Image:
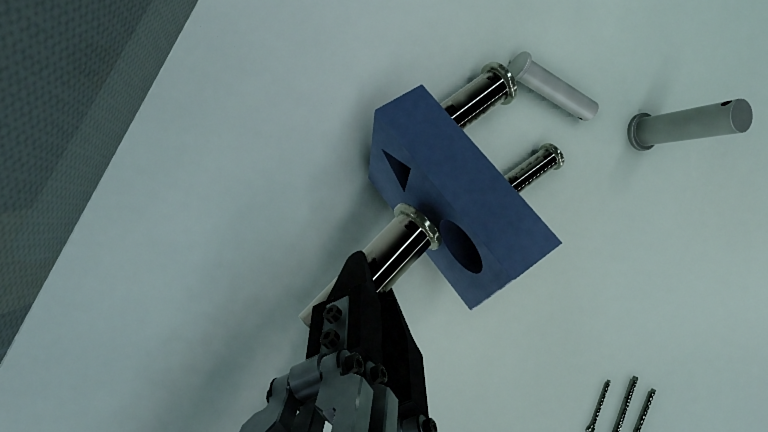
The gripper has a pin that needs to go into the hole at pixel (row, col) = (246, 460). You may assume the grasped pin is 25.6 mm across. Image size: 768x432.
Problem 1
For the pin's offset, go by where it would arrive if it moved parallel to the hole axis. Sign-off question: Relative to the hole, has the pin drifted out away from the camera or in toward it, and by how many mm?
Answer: Out away from the camera, 8 mm
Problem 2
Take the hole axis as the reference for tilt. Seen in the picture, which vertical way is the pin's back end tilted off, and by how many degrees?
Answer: Down, 11.9°
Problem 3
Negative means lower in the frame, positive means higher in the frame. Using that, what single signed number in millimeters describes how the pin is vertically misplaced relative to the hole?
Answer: +18 mm
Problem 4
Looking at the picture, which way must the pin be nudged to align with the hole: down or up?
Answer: Down
